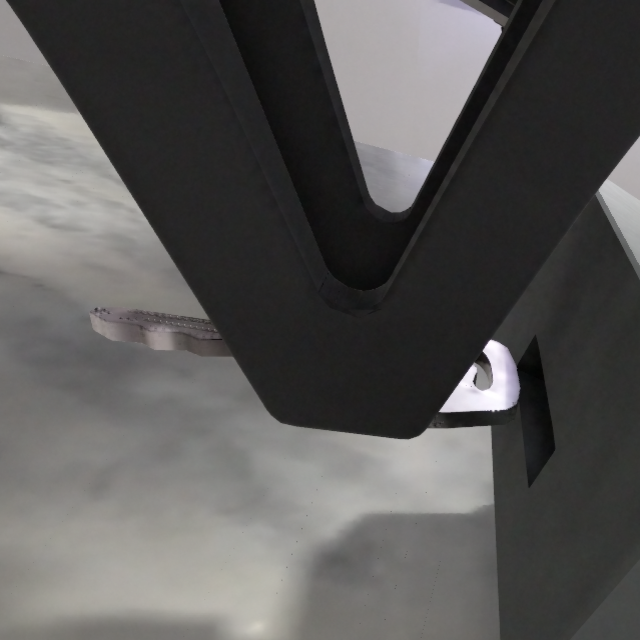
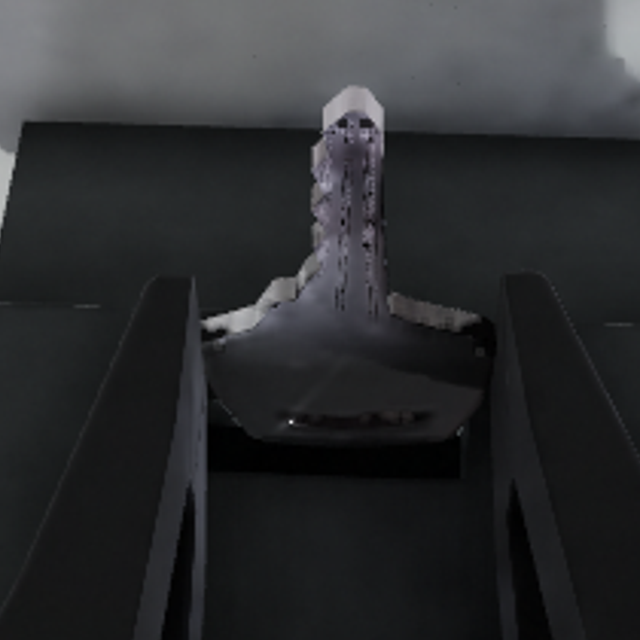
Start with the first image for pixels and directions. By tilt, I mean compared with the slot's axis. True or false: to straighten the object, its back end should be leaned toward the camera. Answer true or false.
true
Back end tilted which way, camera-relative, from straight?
Away from the camera.
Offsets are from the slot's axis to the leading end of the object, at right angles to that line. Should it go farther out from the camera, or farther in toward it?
Farther in toward the camera, 3 mm.
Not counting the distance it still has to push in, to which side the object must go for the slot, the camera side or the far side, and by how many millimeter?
To the camera side, 3 mm.
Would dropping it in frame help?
Yes
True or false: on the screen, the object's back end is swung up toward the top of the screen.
False
